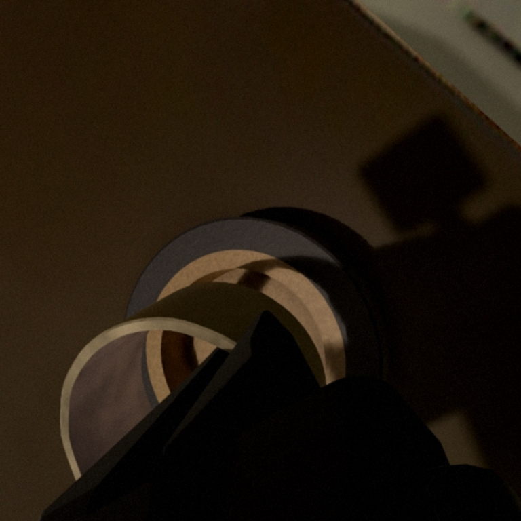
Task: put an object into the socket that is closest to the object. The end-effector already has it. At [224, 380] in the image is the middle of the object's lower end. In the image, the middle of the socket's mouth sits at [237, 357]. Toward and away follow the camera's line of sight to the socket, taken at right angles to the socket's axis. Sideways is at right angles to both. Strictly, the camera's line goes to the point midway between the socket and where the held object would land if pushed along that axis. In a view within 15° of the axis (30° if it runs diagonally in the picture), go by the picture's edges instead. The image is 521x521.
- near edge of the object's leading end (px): [307, 330]
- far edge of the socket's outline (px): [173, 397]
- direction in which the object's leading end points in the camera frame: [0.26, -0.19, 0.95]
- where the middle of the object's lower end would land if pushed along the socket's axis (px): [254, 361]

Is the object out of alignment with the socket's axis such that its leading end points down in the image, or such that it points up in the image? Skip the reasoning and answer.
up

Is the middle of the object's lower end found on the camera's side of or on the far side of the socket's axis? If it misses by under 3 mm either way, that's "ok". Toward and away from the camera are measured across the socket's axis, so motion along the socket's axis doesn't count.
camera's side

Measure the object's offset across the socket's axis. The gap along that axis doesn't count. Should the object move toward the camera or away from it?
away
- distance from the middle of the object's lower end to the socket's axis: 9.0 mm
